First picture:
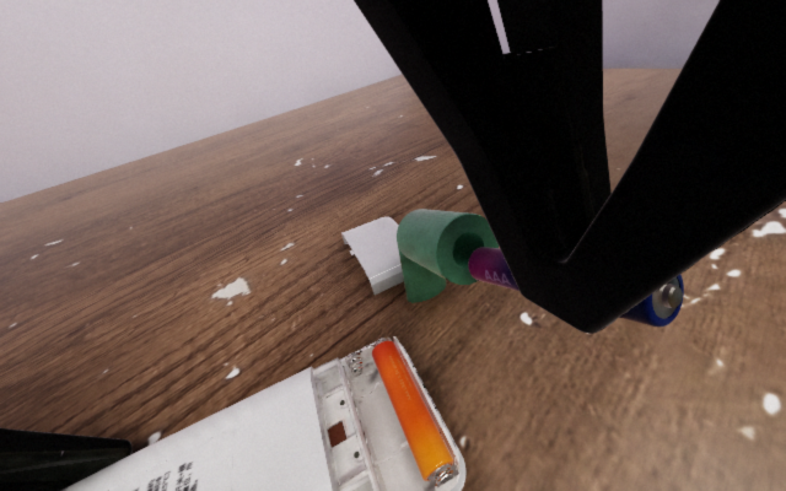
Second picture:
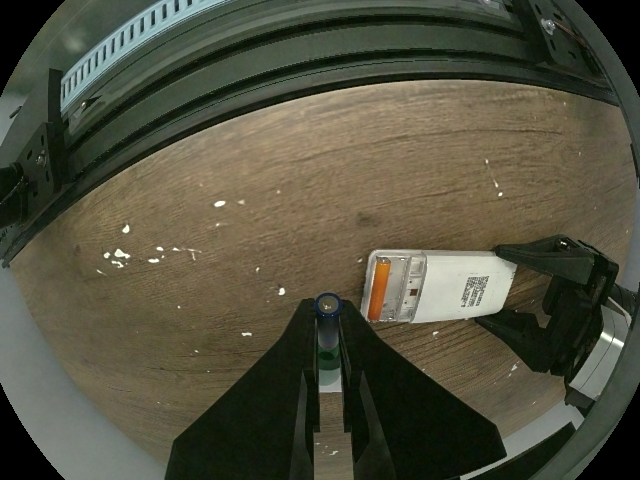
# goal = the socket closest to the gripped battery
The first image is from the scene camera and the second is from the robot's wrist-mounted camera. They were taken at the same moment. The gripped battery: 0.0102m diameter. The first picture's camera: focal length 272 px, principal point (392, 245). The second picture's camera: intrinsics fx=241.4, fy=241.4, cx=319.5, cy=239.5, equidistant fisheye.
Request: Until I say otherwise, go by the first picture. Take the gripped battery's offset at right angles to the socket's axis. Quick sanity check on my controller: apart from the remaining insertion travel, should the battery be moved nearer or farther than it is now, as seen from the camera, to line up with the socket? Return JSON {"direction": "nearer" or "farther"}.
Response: {"direction": "nearer"}
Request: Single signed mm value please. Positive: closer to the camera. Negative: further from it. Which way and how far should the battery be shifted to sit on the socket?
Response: 1.9
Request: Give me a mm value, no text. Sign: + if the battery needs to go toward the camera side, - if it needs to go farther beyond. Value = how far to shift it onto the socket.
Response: 1.9
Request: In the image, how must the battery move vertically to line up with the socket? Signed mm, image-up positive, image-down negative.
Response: +2.7 mm
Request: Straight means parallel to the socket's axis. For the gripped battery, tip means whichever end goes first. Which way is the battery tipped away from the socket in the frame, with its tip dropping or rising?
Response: dropping
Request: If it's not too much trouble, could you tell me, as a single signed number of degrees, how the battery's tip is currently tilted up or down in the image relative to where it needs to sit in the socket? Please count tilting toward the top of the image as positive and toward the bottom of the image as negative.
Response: -7°
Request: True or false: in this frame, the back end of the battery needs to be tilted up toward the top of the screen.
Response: False
